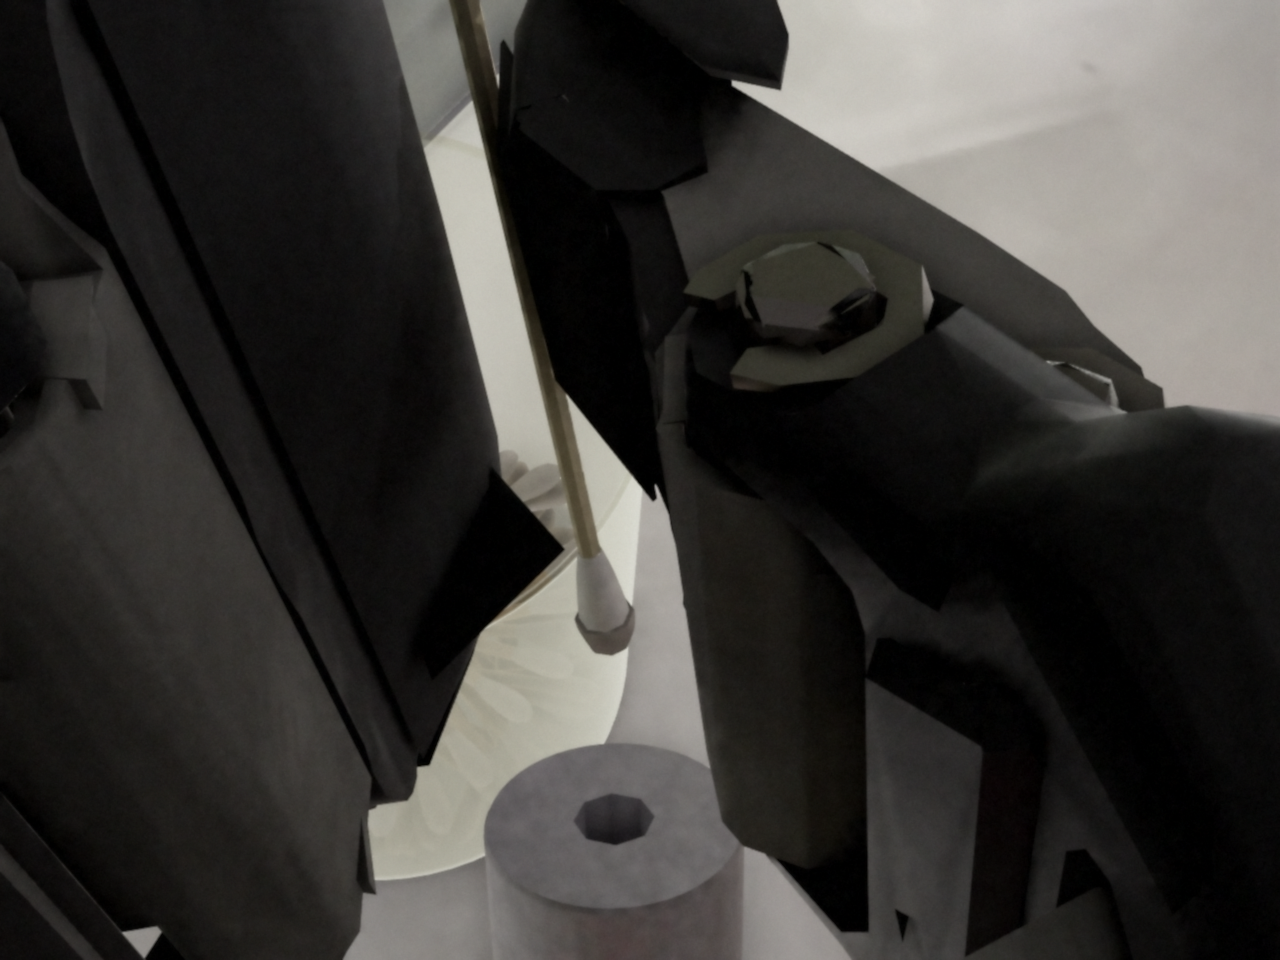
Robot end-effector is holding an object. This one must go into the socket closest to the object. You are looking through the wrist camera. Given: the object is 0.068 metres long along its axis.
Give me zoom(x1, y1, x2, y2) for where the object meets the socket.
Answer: zoom(300, 200, 1060, 960)
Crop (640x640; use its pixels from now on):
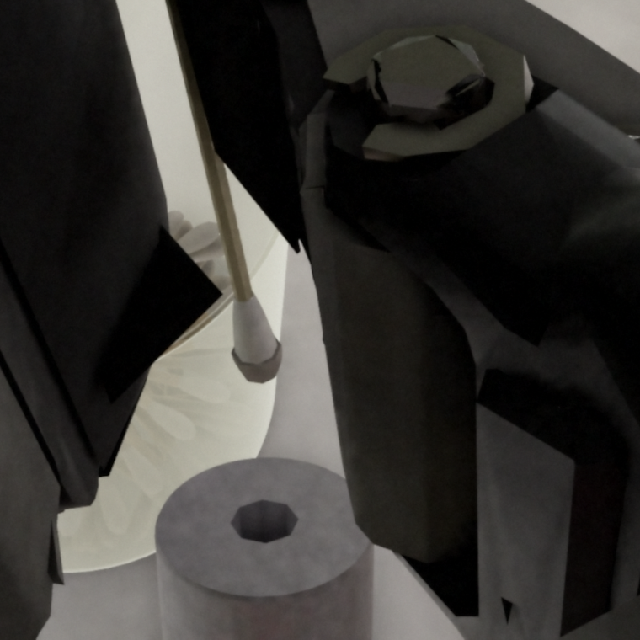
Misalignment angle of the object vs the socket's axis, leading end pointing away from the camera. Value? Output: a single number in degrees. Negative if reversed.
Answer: 15
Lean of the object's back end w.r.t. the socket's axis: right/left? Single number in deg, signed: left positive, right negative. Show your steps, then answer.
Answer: Leading end at (262, 376)
30 mm back along its center line: (215, 170)
If it were straight, that would be at (254, 130)
The difference has a component of 39.3 px left
At about 9.84 px/mm, that's 39.3 / 9.84 = 4.0 mm
Its back end leans asin(4.0 / 30) = 8° that way, so its leading end points right
So: 8
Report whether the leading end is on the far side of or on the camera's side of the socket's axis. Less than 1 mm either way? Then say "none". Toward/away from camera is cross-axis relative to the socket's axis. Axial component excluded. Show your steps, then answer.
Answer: Leading end at (262, 376), socket at (264, 520)
Gap along the axis ≈ 24.0 mm
Pushed straight in, it lands at (267, 542)
Its miss has a component of 21.6 px towards the camera
Scale that way ≈ 5.16 px/mm
Offset = 21.6 / 5.16 = 4.2 mm
So: Camera's side
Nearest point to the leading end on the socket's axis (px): (259, 358)
